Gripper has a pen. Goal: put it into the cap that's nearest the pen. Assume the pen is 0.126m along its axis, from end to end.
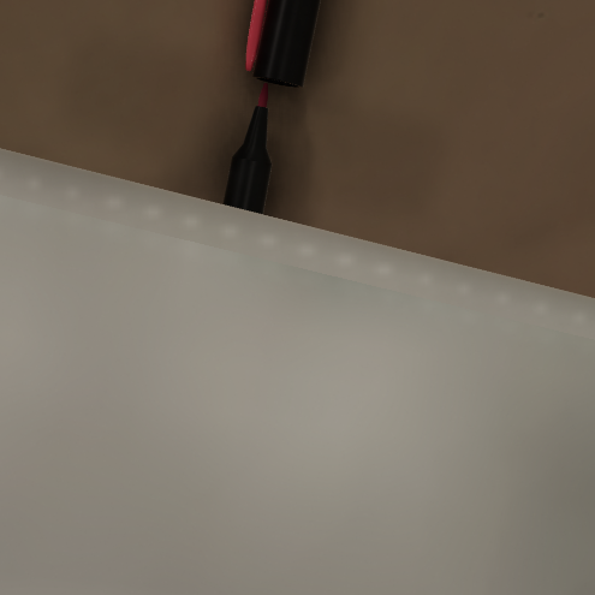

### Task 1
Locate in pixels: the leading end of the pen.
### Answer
(266, 82)
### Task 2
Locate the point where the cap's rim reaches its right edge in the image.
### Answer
(298, 87)
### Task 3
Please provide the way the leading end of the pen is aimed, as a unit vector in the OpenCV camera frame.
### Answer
[0.18, -0.98, -0.05]
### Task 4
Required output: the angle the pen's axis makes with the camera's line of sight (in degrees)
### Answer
85
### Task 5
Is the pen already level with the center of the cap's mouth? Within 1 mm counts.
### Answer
Yes
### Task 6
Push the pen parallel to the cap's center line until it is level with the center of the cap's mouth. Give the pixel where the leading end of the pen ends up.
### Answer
(266, 79)
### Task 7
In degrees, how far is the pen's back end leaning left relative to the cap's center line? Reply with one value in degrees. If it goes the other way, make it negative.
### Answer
-1
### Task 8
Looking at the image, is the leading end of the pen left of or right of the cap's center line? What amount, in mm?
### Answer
2.2 mm left
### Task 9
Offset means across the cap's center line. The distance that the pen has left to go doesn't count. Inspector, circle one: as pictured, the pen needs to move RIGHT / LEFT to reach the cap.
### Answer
Right
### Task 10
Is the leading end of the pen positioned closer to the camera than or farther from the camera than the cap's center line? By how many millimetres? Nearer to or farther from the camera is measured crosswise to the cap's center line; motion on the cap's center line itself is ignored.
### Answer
Hard to tell from this view: probably between 6.0 mm closer and 7.0 mm farther. A closer look or another angle would help.
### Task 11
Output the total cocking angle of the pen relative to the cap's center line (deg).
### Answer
1
